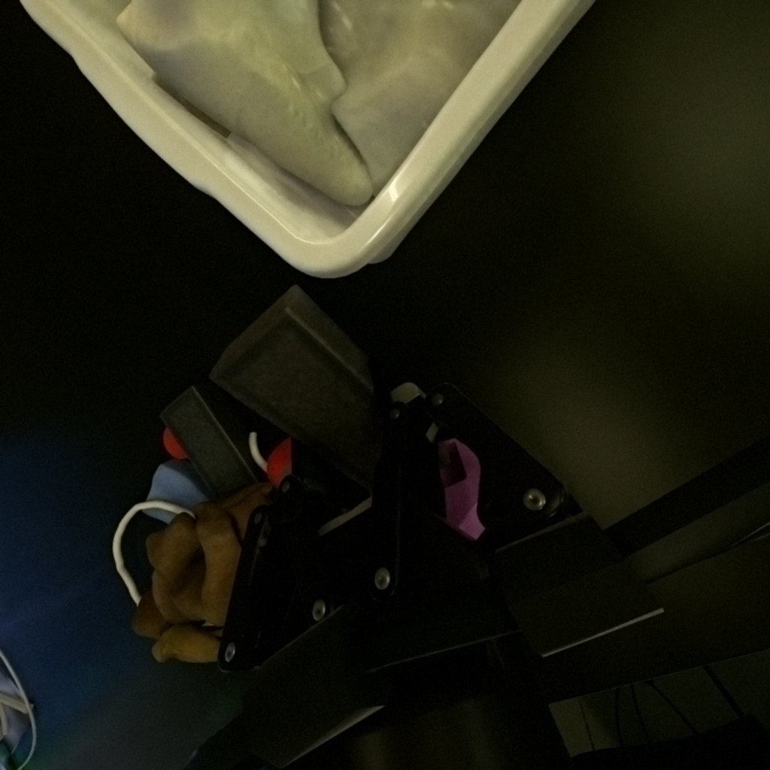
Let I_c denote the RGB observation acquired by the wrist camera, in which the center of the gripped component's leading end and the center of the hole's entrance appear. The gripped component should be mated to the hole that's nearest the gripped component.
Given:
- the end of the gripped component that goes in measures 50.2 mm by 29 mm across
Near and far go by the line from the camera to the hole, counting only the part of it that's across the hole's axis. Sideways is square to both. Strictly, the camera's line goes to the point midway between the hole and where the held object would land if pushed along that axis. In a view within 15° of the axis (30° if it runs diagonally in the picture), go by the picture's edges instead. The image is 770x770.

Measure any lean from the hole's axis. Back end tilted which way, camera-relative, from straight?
Toward the camera.
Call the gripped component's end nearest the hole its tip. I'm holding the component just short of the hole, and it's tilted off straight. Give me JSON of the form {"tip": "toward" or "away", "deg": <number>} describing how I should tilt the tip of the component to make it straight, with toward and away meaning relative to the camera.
{"tip": "toward", "deg": 2}
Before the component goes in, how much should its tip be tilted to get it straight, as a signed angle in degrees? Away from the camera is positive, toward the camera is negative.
-2°
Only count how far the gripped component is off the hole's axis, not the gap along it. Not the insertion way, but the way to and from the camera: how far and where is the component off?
3.0 mm too far from the camera
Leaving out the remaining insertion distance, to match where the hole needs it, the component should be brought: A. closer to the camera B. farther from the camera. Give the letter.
A
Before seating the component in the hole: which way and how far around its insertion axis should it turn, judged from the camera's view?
clockwise 2°
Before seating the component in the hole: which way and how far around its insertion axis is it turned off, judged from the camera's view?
counterclockwise 2°
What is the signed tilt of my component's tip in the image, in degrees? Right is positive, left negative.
5°
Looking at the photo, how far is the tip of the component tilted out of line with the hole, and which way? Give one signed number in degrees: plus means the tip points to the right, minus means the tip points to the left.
5°
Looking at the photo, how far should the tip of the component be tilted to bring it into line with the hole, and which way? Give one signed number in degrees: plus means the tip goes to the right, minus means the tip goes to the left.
-5°
